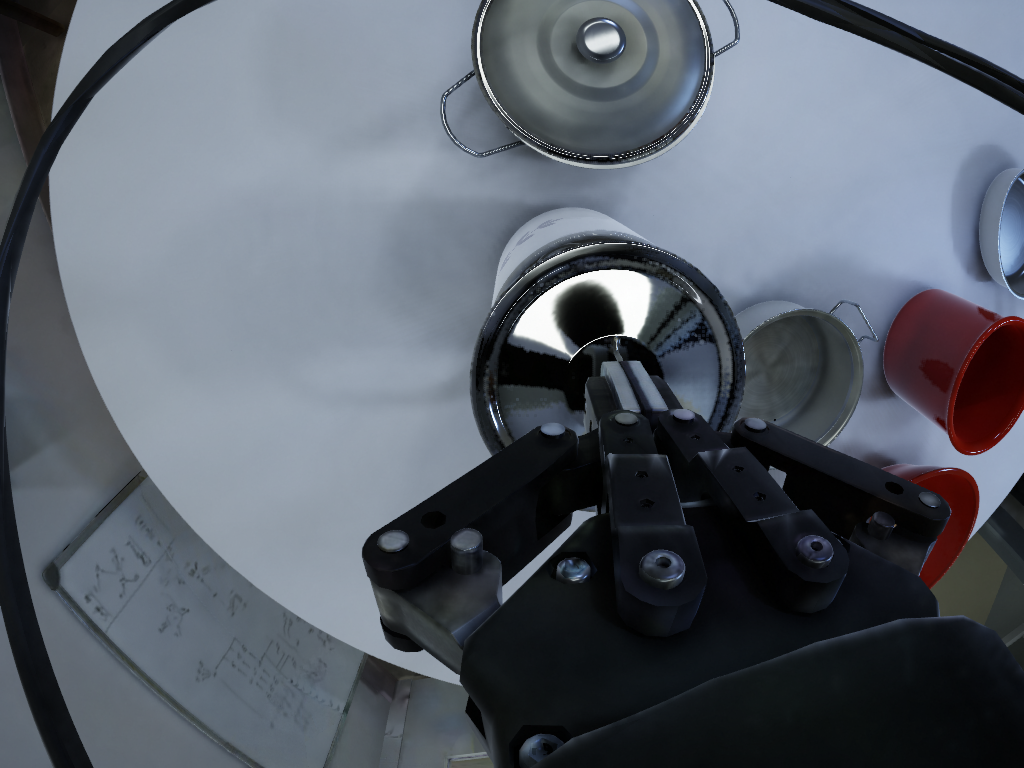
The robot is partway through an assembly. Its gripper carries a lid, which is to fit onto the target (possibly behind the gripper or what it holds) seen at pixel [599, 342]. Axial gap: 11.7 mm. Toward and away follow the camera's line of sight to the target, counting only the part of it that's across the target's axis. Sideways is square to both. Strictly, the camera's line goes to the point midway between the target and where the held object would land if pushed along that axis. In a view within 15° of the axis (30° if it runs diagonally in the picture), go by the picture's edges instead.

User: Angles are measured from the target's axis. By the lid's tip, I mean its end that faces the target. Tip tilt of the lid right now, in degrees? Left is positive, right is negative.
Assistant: +3.7°
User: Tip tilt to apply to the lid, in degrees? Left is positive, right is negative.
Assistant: -3.7°
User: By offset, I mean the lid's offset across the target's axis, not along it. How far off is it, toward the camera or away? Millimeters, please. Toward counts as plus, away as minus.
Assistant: -11.9 mm
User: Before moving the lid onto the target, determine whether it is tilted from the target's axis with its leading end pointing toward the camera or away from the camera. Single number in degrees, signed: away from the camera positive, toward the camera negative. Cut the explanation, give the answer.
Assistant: 7.5
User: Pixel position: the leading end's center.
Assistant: (612, 384)
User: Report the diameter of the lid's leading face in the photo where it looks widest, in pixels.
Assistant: 237
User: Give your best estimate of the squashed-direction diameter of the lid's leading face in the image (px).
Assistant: 225
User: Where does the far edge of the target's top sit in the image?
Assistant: (636, 430)
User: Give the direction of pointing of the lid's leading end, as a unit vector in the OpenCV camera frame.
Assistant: [0.01, -0.27, 0.96]
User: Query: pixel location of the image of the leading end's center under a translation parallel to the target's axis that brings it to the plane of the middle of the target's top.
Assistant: (607, 371)
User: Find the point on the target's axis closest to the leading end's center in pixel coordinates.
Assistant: (604, 353)
